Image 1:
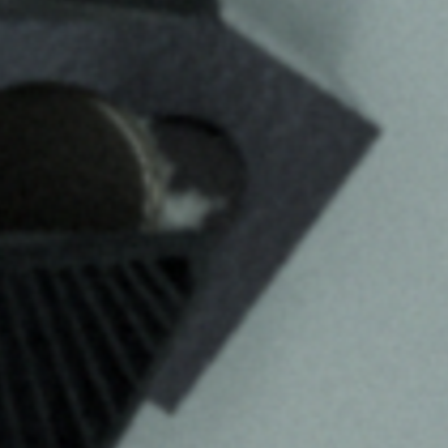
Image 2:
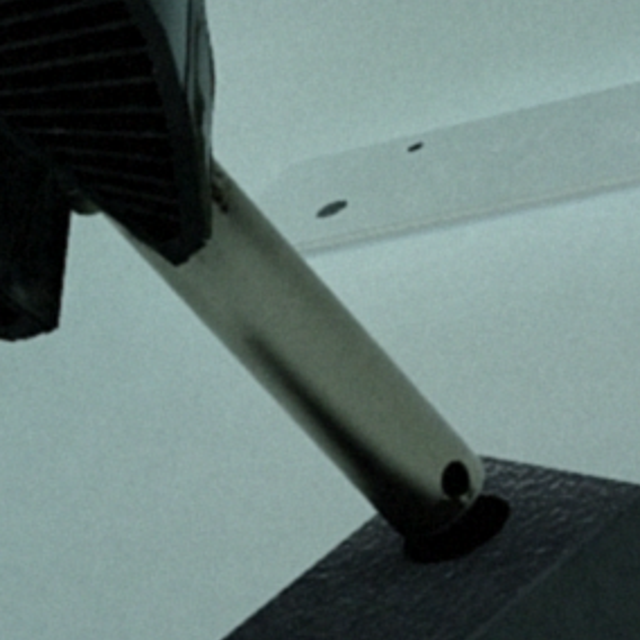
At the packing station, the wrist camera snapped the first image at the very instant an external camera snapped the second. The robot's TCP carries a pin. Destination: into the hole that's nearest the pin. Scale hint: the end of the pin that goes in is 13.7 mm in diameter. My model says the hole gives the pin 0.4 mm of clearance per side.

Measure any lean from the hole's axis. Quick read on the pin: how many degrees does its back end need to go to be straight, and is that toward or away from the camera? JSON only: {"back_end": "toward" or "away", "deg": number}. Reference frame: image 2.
{"back_end": "away", "deg": 7}
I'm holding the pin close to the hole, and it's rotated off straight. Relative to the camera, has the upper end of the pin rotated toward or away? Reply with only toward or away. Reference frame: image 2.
toward
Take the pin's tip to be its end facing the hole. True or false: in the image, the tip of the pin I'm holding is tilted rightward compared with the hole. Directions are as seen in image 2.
True
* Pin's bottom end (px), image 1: (178, 190)
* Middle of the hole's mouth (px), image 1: (176, 182)
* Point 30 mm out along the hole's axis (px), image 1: (193, 242)
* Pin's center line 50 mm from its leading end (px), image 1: (76, 195)
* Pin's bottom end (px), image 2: (441, 499)
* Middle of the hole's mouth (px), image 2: (456, 529)
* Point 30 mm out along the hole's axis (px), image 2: (360, 324)
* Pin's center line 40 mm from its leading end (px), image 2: (243, 280)
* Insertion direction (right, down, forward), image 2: [0.40, 0.86, 0.32]
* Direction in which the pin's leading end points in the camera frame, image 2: [0.59, 0.69, 0.42]
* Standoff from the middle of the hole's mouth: 5 mm
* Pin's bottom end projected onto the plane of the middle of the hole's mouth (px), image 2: (456, 529)
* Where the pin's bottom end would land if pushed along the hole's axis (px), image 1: (176, 182)
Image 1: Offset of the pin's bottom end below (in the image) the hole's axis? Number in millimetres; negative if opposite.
0
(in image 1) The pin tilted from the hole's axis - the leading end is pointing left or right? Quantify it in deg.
Right, 12°
